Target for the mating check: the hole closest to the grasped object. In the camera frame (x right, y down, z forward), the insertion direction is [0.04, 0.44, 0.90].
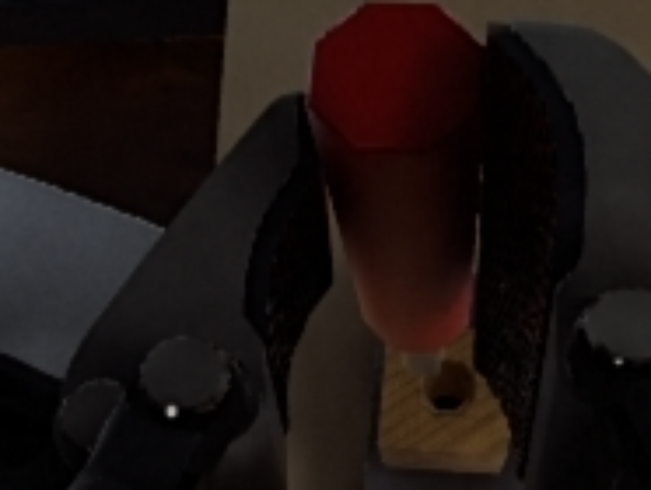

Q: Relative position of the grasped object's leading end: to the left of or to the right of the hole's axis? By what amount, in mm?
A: 5 mm left
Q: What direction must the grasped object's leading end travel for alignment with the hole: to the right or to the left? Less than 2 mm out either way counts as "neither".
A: right
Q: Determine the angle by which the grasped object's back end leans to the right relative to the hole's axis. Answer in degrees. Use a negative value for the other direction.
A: 0
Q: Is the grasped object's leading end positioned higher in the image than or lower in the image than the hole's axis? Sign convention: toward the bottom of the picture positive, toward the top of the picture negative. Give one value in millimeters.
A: -1
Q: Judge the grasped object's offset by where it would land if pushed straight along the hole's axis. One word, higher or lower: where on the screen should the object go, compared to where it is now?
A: lower
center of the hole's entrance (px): x=447, y=388
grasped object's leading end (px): x=422, y=358
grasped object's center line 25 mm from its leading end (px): x=419, y=326
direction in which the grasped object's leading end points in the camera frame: [0.05, 0.44, 0.90]
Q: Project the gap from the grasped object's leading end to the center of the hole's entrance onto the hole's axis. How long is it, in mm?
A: Can't tell exactly when looking along the axis: roughly 15 to 40 mm. A side view would settle it.
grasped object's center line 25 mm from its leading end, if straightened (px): x=420, y=326
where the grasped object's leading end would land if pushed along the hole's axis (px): x=424, y=382
